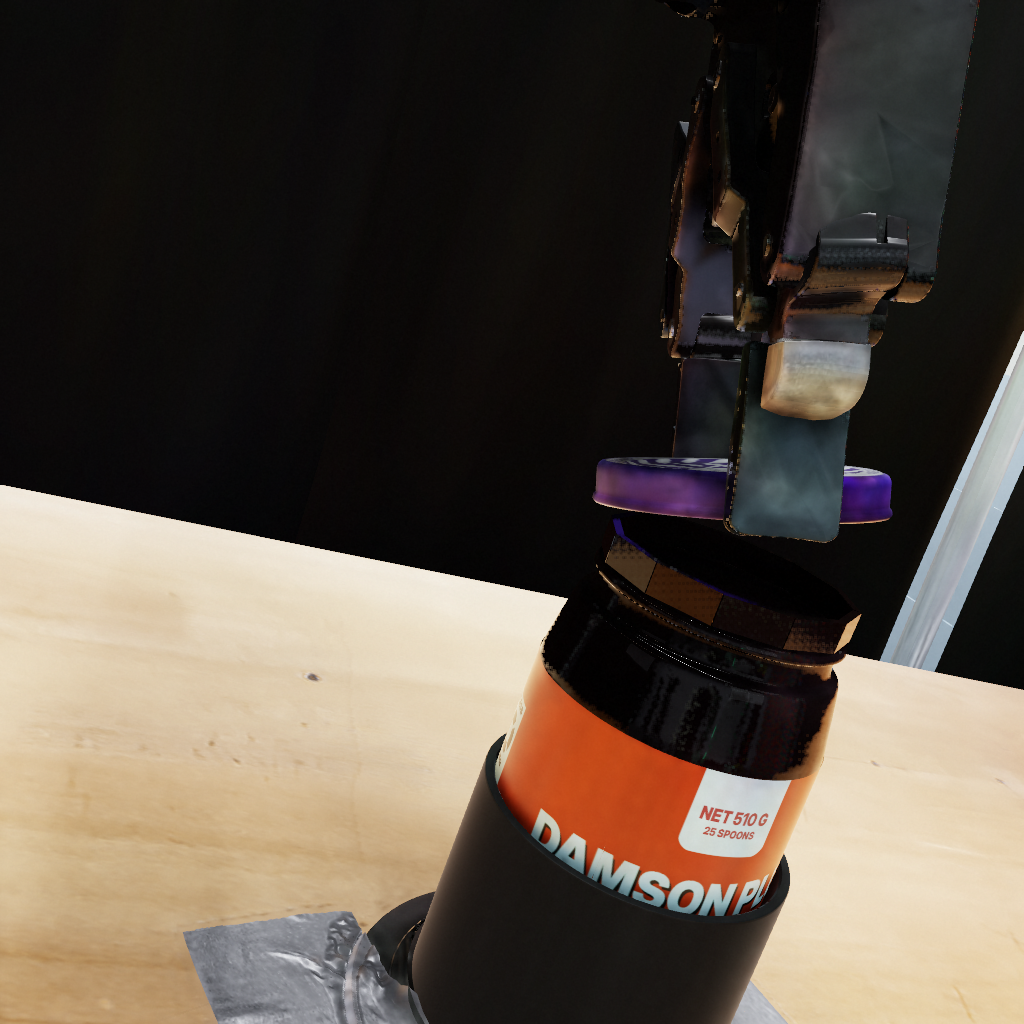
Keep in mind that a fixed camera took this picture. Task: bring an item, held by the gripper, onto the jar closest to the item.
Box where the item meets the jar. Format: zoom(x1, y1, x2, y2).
zoom(400, 290, 980, 870)
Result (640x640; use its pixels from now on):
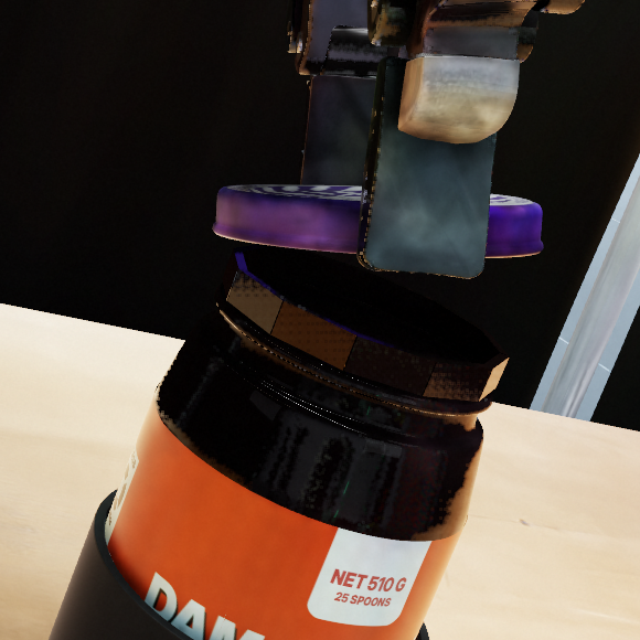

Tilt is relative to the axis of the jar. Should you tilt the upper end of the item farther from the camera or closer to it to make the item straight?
closer

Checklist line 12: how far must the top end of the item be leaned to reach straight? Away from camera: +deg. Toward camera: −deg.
-4.9°

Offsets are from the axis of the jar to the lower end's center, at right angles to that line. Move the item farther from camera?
No

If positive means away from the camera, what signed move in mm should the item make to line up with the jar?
-2 mm

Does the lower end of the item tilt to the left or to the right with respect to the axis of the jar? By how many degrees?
right, 17.9°

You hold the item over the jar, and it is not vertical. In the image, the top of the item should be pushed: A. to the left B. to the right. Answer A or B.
B

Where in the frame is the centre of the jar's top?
(368, 300)

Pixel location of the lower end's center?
(373, 239)

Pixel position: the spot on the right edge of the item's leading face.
(542, 250)

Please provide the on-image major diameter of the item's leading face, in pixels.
330 px

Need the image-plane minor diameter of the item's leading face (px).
27 px

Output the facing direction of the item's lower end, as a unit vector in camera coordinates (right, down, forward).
[-0.04, 0.99, 0.10]

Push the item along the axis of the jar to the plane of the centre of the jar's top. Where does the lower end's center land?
(351, 292)

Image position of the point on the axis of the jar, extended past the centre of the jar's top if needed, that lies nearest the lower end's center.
(390, 247)
